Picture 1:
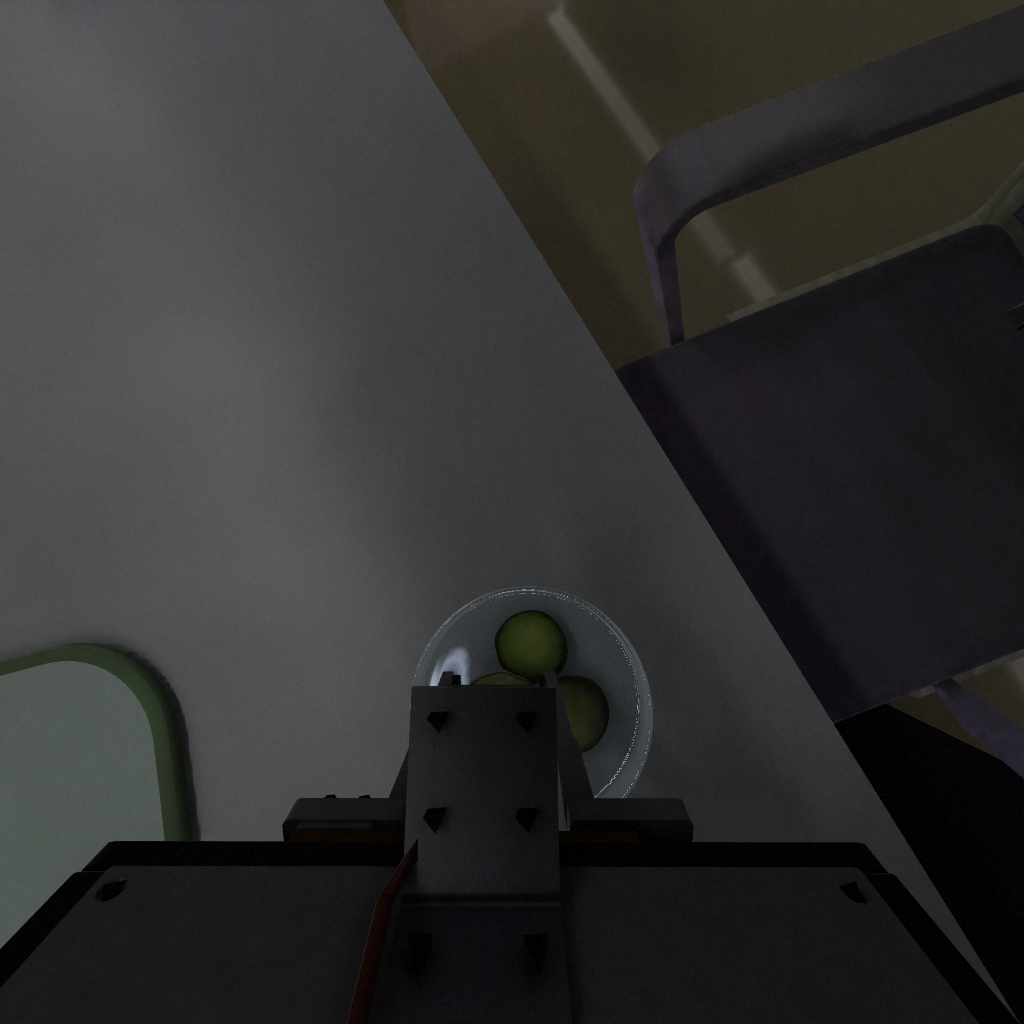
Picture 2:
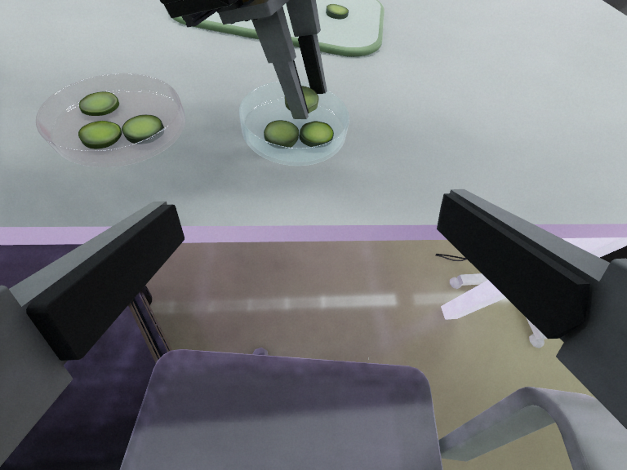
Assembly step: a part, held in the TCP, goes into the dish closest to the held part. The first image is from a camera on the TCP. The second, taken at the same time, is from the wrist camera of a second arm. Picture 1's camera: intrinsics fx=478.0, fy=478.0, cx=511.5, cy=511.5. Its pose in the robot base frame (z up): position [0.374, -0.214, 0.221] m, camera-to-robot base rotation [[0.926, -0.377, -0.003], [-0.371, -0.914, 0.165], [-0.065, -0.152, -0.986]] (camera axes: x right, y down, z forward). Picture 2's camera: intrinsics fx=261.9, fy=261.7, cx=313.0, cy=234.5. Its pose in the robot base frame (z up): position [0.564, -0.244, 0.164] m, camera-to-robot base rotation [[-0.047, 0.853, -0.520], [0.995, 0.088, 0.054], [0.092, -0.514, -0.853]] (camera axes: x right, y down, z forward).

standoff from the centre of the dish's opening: 2.3 mm
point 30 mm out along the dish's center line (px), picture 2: (296, 76)
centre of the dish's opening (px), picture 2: (295, 111)
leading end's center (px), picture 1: (498, 708)
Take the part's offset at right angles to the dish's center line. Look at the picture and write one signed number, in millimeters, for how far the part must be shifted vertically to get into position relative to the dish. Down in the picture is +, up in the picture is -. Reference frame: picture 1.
+1.1 mm
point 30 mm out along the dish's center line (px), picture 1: (525, 733)
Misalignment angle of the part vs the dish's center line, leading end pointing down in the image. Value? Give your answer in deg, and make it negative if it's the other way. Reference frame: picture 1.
0.3
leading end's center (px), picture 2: (302, 102)
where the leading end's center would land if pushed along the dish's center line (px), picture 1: (499, 707)
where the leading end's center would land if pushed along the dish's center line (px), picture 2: (302, 104)
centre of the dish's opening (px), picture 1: (528, 710)
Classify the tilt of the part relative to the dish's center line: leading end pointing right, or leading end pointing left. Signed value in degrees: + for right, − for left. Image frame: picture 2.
1.2
